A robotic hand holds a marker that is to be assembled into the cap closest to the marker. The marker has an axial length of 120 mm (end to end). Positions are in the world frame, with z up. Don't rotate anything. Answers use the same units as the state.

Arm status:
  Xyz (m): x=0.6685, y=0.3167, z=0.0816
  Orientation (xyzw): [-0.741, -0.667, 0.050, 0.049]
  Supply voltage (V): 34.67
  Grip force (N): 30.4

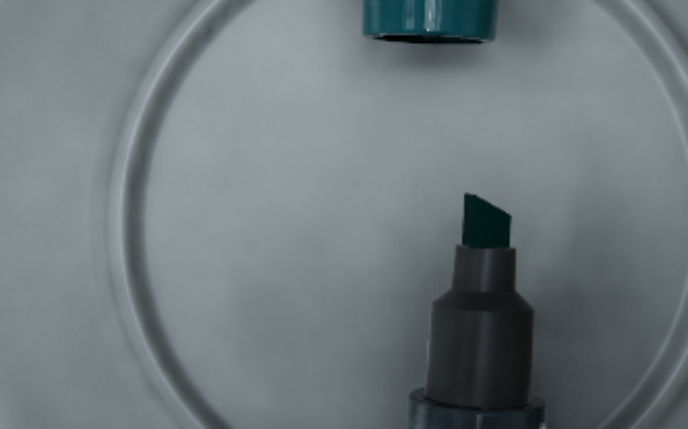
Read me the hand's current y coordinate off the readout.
0.3167

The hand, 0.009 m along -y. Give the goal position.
x=0.6685, y=0.3077, z=0.0816
